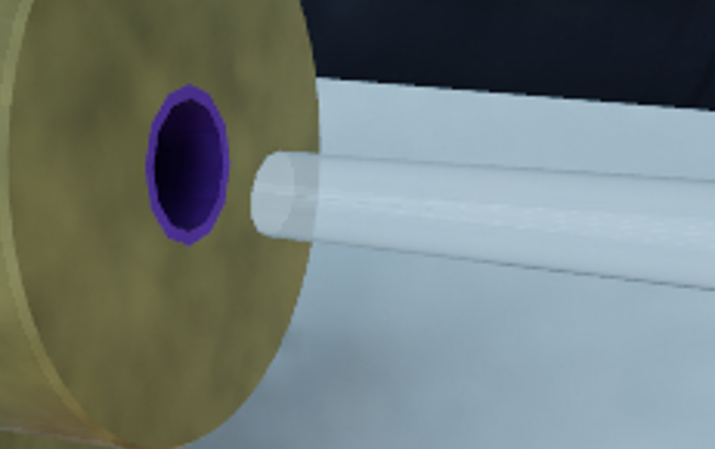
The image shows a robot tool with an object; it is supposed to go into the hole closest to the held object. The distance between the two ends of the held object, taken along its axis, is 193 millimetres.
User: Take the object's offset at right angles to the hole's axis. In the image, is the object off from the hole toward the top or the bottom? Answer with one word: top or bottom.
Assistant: bottom
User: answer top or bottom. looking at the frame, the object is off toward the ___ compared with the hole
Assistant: bottom
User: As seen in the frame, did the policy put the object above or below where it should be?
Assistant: Below
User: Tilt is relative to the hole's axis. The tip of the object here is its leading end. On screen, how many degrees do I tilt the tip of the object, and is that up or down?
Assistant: 6.1°, down
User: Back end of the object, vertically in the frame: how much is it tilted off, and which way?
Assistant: 6.1°, down
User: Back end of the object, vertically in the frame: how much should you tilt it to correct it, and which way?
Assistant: 6.1°, up
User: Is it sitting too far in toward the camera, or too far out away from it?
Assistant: Too far out away from it
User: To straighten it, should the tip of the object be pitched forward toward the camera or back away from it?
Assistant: The tip should be pitched forward toward the camera.
